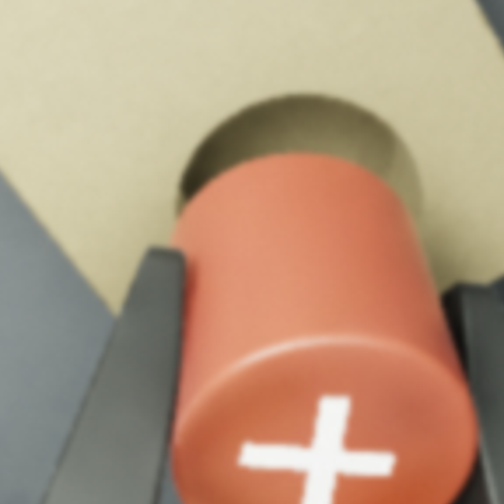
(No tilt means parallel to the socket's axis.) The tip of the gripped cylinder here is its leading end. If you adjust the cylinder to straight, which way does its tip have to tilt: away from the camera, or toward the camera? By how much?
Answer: Away from the camera, 7 degrees

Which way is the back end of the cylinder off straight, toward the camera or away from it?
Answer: Away from the camera, by 7°.

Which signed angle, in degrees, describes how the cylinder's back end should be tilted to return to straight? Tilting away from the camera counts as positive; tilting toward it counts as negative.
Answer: -7°

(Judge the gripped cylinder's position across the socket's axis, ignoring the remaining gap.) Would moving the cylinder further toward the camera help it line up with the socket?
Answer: No

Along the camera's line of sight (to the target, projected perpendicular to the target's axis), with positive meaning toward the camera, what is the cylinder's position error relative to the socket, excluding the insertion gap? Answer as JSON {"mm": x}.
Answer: {"mm": 2.2}

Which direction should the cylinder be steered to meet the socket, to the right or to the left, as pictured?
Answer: It should be steered to the right.

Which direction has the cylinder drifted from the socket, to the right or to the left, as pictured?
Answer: It has drifted to the left.
